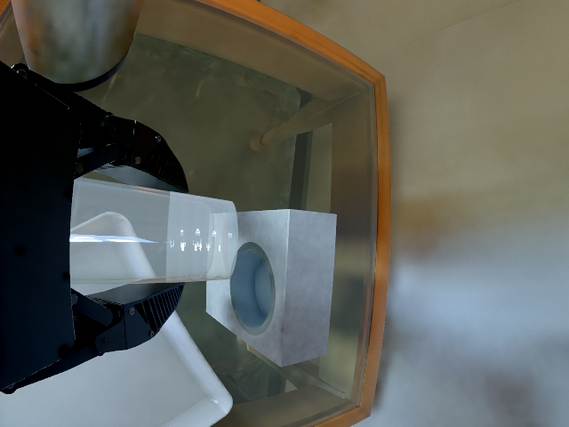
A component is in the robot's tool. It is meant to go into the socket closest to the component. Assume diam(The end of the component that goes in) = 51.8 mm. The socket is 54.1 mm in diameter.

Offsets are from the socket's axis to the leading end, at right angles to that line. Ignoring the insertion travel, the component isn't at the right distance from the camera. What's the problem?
It's too close to the camera.
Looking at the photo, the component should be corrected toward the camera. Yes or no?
No
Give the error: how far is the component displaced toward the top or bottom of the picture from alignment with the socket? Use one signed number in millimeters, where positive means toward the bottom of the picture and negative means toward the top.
-31.9 mm
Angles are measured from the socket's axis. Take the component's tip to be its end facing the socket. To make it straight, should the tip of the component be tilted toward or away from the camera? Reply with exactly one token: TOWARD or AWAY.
AWAY
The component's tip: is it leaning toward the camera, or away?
toward
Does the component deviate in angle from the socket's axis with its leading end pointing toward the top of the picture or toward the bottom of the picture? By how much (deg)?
1° down
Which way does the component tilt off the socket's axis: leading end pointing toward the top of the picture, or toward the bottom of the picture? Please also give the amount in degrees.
1° down
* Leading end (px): (229, 240)
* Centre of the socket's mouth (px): (249, 288)
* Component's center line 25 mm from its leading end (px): (190, 238)
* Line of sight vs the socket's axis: 62°
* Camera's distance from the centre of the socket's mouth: 19.7 cm
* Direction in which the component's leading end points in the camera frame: [0.92, 0.07, 0.39]
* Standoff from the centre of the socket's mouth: 17.6 mm
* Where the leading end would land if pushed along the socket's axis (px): (254, 241)
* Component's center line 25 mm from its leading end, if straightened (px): (191, 238)
